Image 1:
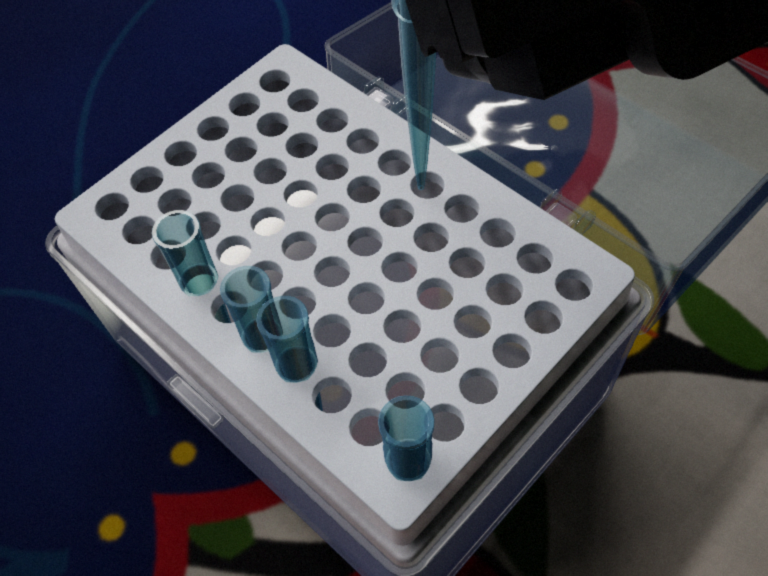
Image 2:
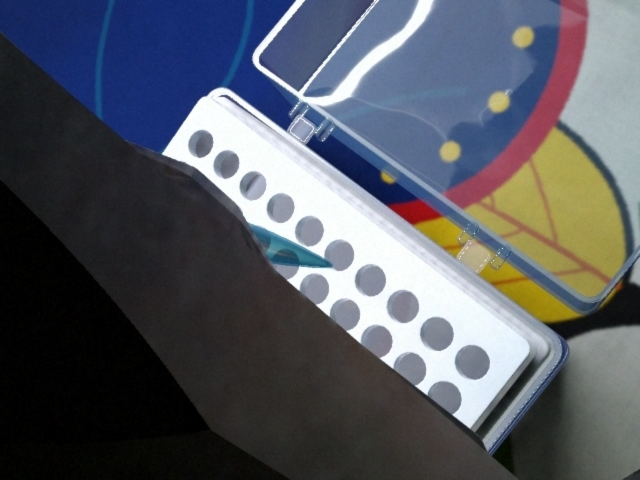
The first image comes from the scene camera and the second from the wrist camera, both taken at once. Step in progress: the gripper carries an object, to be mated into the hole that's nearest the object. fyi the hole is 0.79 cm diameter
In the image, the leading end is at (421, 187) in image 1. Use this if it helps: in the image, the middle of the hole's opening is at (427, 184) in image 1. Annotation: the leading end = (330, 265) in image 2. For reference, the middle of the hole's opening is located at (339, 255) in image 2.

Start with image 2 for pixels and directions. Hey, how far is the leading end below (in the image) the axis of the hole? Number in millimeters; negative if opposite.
3.1

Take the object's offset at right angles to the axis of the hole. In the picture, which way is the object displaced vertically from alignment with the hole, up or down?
Down

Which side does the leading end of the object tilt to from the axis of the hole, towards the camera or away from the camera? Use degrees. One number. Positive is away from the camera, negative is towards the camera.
0
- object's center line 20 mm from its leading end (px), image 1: (419, 128)
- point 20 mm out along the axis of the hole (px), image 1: (426, 126)
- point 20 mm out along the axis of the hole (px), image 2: (308, 244)
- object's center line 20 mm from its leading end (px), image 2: (298, 256)
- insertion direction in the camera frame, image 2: [0.37, 0.14, 0.92]
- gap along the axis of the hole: 2.3 mm
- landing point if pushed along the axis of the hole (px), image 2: (333, 266)
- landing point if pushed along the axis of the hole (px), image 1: (421, 194)
